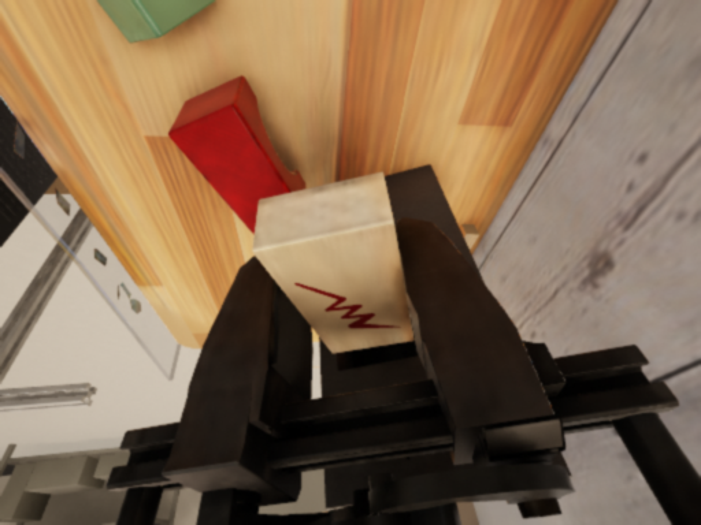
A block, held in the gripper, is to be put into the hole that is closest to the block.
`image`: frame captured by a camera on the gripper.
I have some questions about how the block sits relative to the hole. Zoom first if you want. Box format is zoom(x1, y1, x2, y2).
zoom(280, 180, 530, 430)
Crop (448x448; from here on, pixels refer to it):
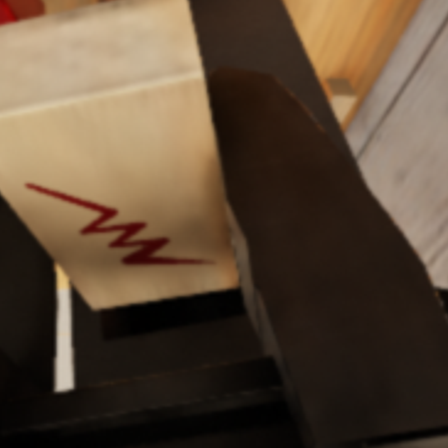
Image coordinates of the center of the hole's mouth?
(170, 285)
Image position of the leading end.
(161, 263)
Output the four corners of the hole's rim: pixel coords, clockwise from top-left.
(96, 261), (233, 233), (253, 313), (102, 341)
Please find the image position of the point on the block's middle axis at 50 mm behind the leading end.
(97, 109)
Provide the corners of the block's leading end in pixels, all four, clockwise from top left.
(90, 240), (225, 217), (240, 289), (94, 311)
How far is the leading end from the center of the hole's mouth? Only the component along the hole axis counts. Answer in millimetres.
10.5 mm
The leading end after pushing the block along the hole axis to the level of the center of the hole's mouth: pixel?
(170, 285)
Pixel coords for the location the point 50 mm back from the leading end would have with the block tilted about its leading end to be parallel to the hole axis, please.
(88, 93)
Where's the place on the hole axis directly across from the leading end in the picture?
(160, 263)
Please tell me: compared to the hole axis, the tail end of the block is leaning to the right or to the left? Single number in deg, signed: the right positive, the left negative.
0
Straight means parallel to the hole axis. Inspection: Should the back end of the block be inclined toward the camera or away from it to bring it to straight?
The back end should be inclined 4° away from the camera.
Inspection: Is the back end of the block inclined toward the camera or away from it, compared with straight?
The back end is inclined 4° toward the camera.
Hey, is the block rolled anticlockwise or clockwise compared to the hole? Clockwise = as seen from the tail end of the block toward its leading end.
Clockwise
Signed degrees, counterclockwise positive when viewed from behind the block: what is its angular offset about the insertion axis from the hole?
-2
